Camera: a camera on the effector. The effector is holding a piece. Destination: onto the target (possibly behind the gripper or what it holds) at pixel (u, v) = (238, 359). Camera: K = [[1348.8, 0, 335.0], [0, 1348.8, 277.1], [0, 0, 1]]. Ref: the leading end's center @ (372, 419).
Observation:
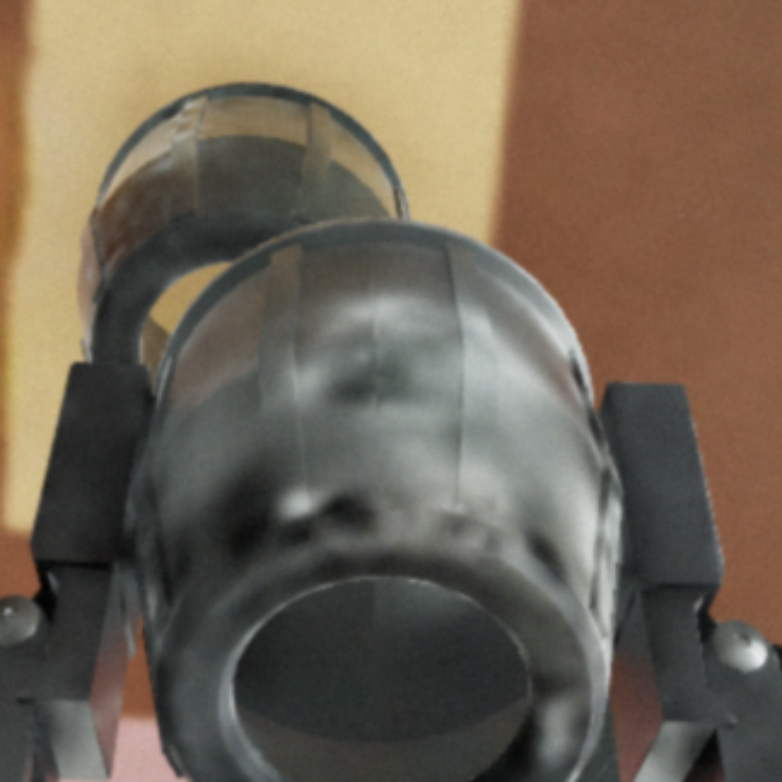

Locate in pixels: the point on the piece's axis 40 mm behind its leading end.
(379, 661)
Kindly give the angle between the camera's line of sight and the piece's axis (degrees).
29°
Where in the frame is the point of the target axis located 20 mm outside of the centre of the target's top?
(229, 436)
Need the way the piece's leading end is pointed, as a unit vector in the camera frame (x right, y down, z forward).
[0.01, -0.38, 0.92]
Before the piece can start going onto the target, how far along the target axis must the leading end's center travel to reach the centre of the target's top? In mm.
13 mm
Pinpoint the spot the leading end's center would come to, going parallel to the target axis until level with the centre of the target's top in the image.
(366, 370)
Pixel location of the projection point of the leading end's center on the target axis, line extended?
(232, 408)
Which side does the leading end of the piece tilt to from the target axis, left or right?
Right
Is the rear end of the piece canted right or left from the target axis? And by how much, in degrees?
Left, 2°
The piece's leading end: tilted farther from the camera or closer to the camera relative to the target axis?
Closer
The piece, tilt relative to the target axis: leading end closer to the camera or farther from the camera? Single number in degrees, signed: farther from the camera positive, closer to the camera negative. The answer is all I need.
-3
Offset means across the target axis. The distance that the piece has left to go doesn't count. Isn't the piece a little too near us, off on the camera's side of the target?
No
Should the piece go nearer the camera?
Yes
